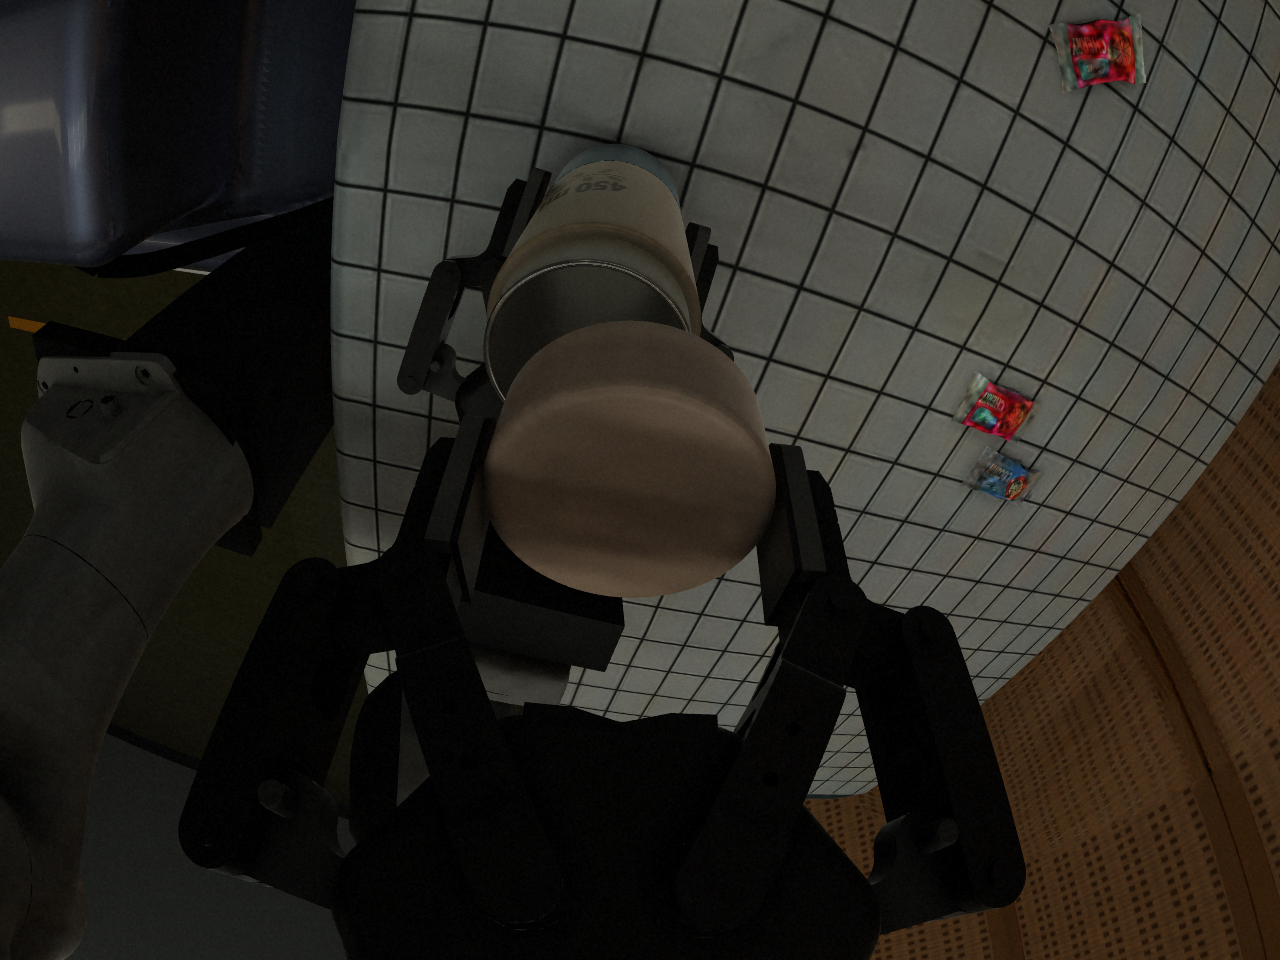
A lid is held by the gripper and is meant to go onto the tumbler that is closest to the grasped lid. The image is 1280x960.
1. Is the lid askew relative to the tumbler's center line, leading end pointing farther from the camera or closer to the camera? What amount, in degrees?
2° closer
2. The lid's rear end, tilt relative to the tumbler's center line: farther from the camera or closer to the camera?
farther
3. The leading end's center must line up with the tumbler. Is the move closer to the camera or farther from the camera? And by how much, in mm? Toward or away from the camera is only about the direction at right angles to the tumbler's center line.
8 mm closer
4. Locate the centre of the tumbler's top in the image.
[587, 359]
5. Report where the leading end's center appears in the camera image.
[631, 436]
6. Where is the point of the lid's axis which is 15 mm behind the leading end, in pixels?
[629, 477]
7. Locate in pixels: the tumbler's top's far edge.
[581, 445]
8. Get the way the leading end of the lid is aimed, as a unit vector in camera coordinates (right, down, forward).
[0.02, -0.66, 0.75]
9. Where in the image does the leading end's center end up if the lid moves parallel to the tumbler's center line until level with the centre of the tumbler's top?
[633, 390]
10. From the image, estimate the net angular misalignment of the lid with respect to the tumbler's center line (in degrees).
2
